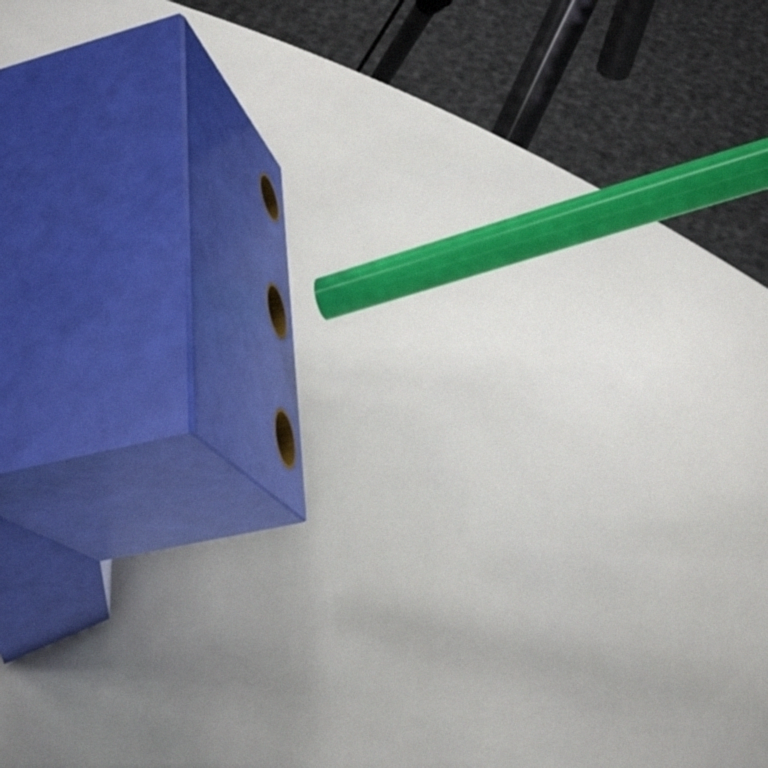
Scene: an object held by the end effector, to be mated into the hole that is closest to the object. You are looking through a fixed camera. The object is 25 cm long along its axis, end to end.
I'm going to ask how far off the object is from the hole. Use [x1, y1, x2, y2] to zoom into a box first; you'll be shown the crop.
[200, 180, 450, 430]
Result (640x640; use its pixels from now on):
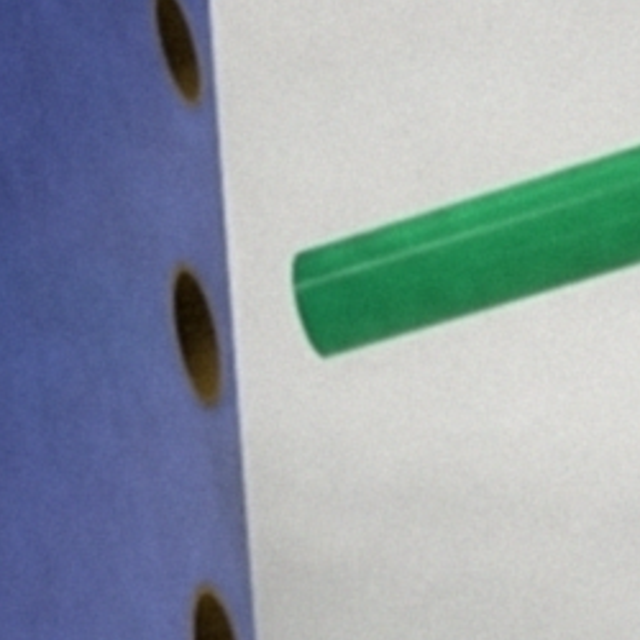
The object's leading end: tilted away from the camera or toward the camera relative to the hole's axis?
away
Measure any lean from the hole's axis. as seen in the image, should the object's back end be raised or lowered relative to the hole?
it should be lowered.
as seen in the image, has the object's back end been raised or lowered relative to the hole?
it's been raised.
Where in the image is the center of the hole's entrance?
(196, 335)
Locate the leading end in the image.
(313, 305)
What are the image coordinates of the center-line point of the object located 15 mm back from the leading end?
(498, 250)
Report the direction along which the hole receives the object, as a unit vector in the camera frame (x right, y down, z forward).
[-0.96, 0.21, 0.21]
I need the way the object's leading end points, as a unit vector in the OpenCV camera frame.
[-0.93, 0.24, 0.28]
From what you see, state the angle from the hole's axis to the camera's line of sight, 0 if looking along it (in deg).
73 degrees
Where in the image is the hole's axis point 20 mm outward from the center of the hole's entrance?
(447, 275)
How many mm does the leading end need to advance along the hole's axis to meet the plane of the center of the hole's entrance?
9.5 mm
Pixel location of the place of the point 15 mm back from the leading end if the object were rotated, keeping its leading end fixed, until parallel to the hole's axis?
(504, 259)
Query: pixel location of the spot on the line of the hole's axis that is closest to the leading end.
(314, 307)
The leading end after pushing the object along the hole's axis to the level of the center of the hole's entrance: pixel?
(196, 333)
